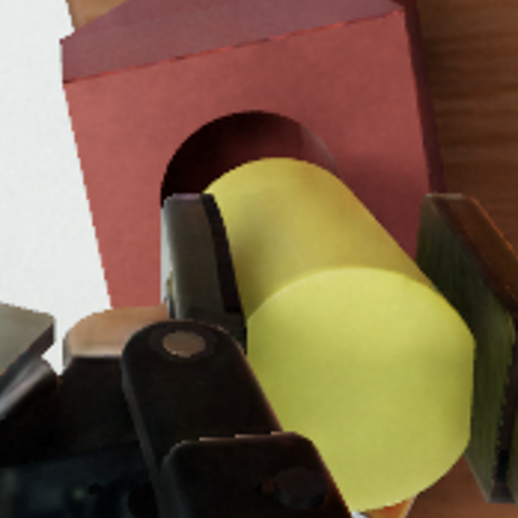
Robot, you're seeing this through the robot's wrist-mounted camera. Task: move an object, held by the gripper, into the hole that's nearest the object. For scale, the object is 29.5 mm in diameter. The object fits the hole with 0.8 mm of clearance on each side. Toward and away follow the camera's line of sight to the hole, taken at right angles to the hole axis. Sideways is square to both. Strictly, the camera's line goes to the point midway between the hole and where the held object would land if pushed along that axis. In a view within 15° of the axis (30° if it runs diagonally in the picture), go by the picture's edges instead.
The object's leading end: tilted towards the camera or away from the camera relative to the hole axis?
away
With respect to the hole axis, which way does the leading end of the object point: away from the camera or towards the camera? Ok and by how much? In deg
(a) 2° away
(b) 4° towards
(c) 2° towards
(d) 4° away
d
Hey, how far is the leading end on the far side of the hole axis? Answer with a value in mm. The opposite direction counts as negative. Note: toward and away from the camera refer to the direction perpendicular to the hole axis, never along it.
3
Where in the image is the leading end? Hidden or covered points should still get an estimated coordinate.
(276, 248)
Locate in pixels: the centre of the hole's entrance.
(250, 198)
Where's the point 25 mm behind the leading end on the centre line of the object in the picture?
(302, 297)
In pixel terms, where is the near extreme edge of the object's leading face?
(235, 167)
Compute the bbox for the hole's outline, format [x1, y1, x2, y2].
[160, 111, 341, 283]
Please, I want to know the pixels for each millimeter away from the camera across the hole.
5.5
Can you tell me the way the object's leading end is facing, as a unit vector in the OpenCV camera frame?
[0.05, -0.18, 0.98]
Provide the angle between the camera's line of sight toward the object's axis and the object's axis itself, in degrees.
18°
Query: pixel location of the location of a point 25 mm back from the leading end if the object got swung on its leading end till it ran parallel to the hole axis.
(306, 309)
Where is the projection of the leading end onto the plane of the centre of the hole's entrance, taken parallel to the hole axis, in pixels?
(258, 214)
